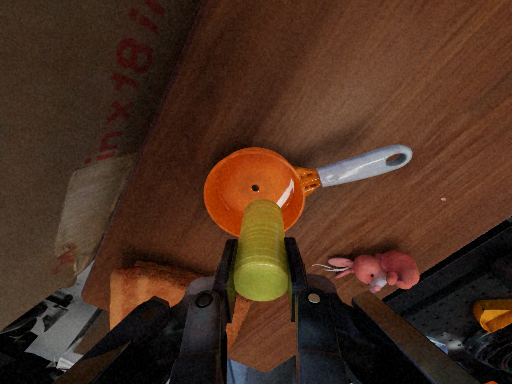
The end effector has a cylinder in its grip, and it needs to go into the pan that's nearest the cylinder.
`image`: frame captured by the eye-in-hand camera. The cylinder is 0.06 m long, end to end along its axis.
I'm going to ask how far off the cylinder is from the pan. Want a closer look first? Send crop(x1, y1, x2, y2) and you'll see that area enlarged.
crop(160, 120, 370, 330)
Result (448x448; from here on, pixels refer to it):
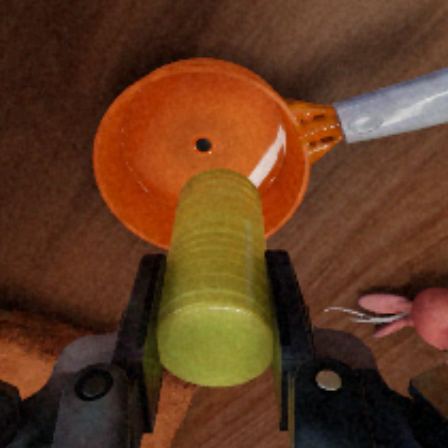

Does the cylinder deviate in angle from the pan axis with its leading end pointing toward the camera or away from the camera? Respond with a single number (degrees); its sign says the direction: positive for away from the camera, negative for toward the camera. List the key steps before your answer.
Leading end at [219, 203]
50 mm back along its center line: [215, 315]
If it were straight, that would be at [216, 313]
The difference has a component of 1.8 px away from the camera
At about 2.83 px/mm, that's 1.8 / 2.83 = 0.6 mm
Its back end leans asin(0.6 / 50) = 1° that way, so its leading end points toward the camera
Answer: -1

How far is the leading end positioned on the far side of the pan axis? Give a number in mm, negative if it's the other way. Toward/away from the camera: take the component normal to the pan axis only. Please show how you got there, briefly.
Leading end at [219, 203], pan at [200, 171]
Gap along the axis ≈ 28.2 mm
Pushed straight in, it lands at [220, 164]
Its miss has a component of 8.4 px toward the camera
Scale that way ≈ 2.12 px/mm
Offset = 8.4 / 2.12 = 4.0 mm
Answer: -4.0

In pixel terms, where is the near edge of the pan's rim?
[206, 72]

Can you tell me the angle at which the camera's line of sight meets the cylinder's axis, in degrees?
35

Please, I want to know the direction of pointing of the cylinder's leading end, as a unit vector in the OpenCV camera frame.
[0.05, -0.47, 0.88]

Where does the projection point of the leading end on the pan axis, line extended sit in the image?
[196, 210]
